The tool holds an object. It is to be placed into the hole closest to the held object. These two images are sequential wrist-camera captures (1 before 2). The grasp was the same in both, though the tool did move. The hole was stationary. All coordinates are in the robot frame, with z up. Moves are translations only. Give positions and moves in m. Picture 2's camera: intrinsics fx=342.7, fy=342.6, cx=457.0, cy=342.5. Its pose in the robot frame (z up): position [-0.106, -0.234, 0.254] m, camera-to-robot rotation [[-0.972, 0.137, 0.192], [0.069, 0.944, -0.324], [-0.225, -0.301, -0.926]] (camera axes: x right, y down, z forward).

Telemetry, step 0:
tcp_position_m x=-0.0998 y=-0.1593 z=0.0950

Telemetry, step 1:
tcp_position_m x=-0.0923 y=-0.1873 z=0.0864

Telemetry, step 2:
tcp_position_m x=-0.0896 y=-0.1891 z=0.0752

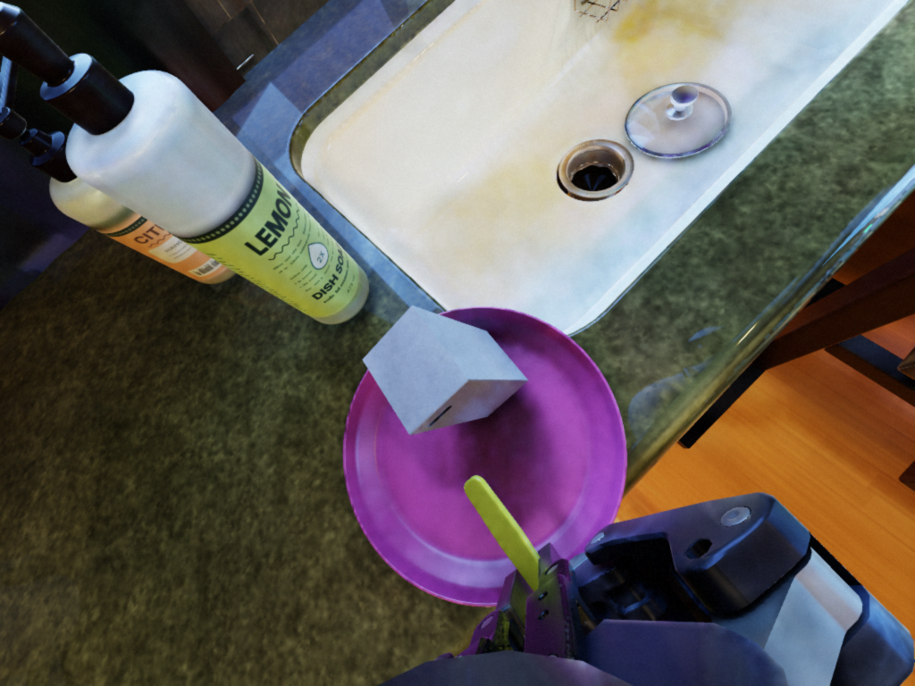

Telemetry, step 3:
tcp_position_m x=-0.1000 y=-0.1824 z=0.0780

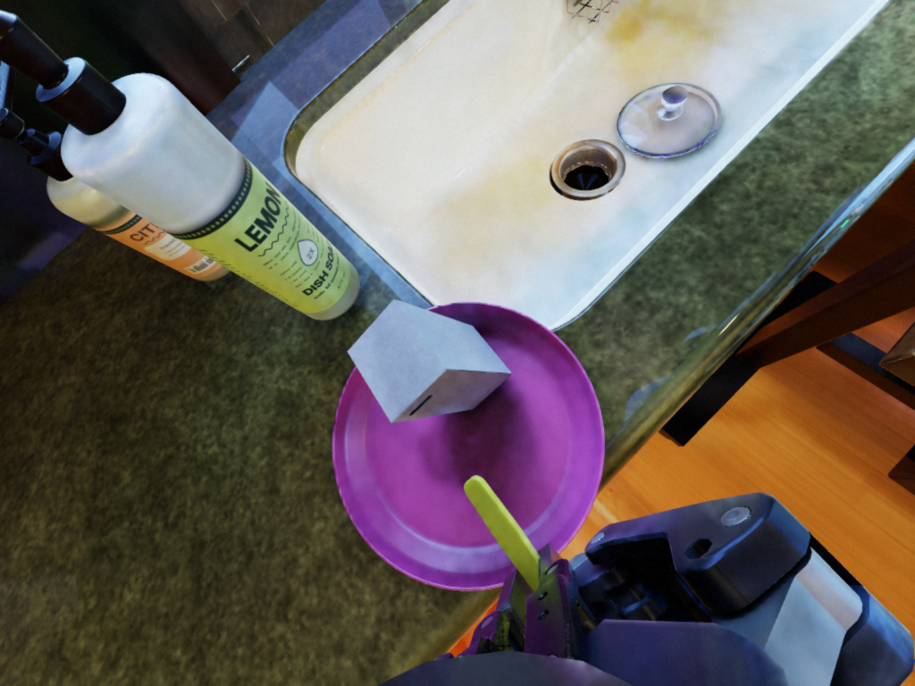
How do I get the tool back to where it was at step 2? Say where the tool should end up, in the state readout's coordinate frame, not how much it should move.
x=-0.0896 y=-0.1891 z=0.0752
